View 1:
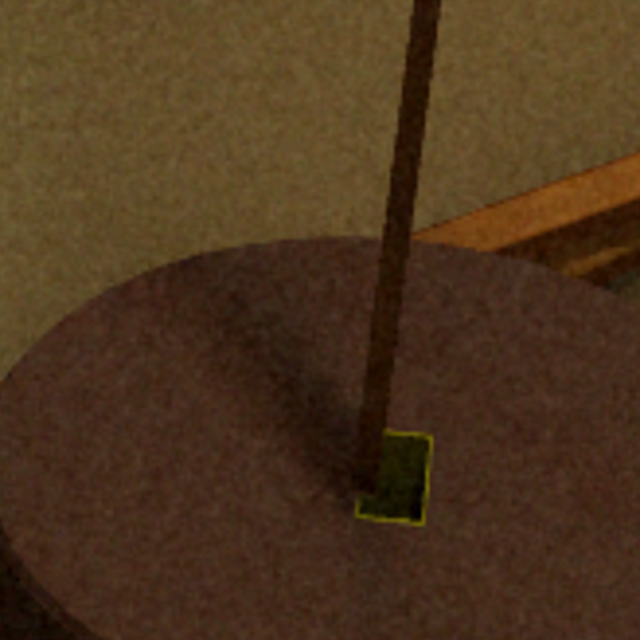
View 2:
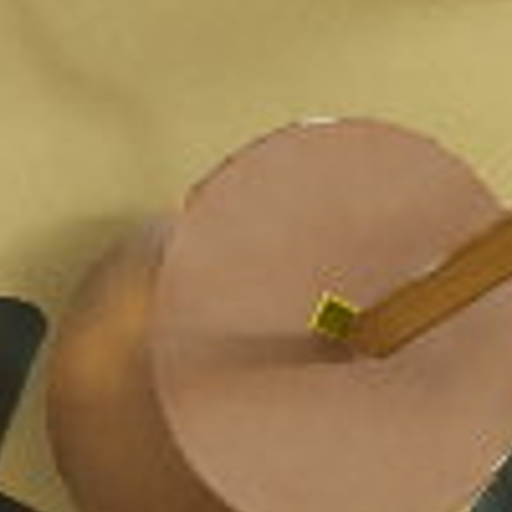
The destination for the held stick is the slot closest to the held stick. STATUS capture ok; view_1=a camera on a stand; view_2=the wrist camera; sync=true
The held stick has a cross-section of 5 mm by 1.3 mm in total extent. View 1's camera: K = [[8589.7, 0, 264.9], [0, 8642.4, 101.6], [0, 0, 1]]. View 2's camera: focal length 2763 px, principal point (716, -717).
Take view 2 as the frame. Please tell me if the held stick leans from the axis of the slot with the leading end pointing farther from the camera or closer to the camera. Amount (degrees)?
Farther, 1°

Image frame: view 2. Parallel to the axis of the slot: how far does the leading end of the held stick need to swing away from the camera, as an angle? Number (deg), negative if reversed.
-1

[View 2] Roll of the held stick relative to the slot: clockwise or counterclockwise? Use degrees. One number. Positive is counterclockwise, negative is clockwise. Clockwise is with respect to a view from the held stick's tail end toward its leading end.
-1

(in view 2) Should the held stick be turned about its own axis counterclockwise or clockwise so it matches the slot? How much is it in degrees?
Counterclockwise, 1°

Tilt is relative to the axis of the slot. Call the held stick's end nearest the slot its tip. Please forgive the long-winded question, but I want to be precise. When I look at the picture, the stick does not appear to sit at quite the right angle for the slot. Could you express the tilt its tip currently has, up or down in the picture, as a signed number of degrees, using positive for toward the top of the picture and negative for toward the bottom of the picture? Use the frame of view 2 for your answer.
-2°

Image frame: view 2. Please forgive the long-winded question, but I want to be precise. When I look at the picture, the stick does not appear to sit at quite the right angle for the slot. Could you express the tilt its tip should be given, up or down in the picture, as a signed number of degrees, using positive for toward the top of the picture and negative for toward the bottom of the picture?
+2°

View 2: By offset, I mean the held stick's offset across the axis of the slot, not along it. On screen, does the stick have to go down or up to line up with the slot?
Up

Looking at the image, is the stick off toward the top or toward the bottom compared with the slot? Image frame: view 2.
It's off toward the bottom of the image.
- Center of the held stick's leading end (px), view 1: (364, 484)
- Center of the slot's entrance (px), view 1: (394, 476)
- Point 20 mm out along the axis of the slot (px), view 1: (431, 138)
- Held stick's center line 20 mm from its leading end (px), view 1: (409, 138)
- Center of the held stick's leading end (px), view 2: (357, 344)
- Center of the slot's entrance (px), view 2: (350, 325)
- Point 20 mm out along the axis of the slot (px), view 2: (416, 292)
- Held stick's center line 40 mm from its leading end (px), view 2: (485, 260)
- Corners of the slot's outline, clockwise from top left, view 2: (326, 295), (386, 325), (374, 355), (314, 325)
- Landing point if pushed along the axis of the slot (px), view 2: (356, 345)
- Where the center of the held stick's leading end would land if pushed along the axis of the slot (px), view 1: (364, 488)
